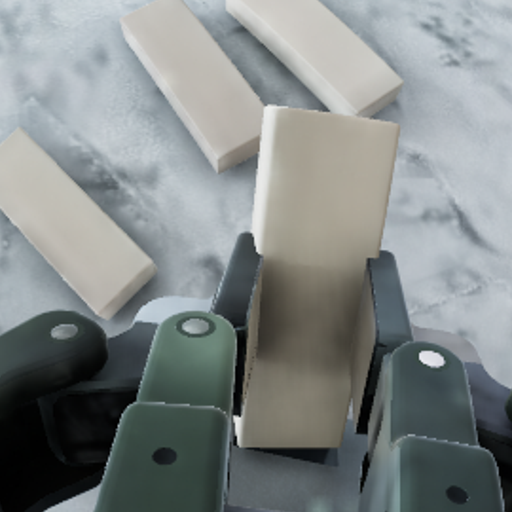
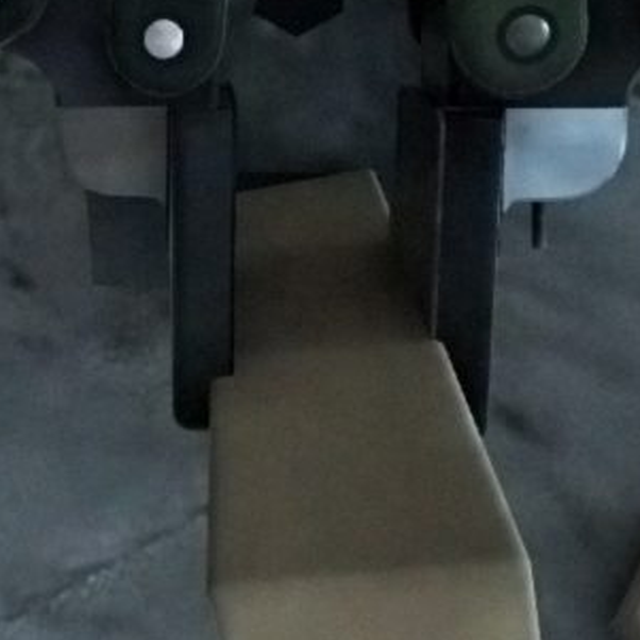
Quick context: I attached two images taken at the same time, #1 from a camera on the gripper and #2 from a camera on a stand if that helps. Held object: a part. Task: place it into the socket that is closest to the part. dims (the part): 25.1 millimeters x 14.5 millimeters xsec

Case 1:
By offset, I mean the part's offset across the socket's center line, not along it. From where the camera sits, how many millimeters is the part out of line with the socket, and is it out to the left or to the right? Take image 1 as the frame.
1 mm, to the left
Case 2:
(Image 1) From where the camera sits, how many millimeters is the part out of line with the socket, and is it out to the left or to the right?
1 mm, to the left
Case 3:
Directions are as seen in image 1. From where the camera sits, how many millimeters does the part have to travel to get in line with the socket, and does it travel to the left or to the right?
1 mm, to the right
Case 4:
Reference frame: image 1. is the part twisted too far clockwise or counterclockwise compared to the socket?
counterclockwise
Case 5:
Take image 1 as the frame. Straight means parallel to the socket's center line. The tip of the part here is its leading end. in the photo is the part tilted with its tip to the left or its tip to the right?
right
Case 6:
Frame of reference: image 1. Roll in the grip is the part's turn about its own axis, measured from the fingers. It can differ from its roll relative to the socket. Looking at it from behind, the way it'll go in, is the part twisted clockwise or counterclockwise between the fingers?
counterclockwise
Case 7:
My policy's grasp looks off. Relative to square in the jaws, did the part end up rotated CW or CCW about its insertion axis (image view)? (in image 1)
CCW
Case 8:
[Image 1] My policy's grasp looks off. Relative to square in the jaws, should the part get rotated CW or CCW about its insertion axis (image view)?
CW
